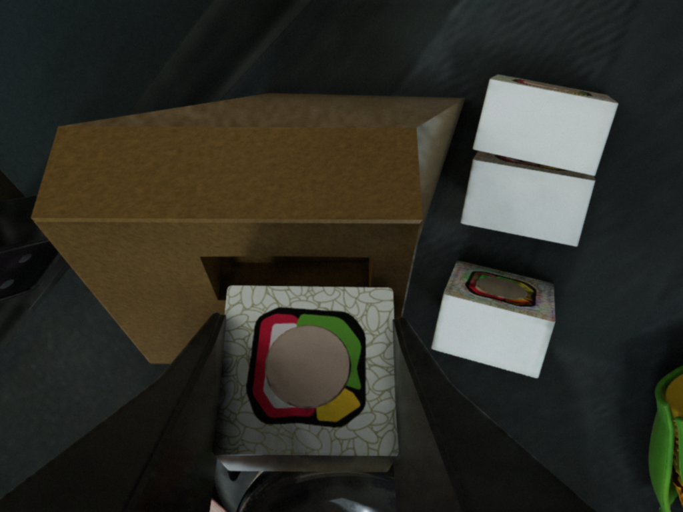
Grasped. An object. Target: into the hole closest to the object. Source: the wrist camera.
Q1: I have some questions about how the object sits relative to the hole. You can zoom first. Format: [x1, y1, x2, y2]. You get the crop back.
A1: [100, 150, 460, 510]
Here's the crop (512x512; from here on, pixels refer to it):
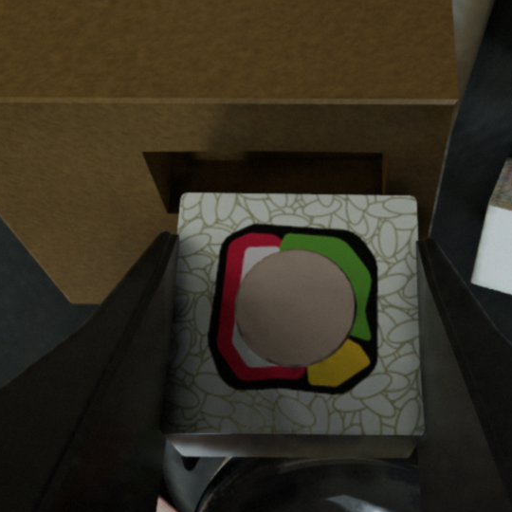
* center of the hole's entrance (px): [270, 185]
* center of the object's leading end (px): [300, 220]
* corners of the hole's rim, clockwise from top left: [141, 150], [388, 151], [382, 215], [167, 214]
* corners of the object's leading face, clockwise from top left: [180, 192], [416, 195], [405, 244], [197, 241]
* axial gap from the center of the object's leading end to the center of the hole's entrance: 5.4 mm
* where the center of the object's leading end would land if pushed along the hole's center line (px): [301, 190]
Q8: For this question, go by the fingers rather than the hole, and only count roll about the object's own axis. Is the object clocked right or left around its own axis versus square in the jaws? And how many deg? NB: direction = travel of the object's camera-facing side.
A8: 1 degree left
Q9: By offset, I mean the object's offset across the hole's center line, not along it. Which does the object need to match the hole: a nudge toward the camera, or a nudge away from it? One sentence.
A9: It needs a nudge toward the camera.
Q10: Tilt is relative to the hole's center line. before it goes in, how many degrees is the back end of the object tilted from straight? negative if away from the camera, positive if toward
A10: -2°
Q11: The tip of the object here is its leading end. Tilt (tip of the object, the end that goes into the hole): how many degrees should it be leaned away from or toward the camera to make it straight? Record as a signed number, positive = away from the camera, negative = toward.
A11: 2°
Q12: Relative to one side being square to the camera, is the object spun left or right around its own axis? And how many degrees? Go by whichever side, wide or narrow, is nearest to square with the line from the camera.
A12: 2 degrees left
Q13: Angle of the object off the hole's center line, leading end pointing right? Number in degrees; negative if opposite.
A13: 0
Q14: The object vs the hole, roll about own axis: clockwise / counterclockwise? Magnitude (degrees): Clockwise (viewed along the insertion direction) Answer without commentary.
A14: 1 degree clockwise
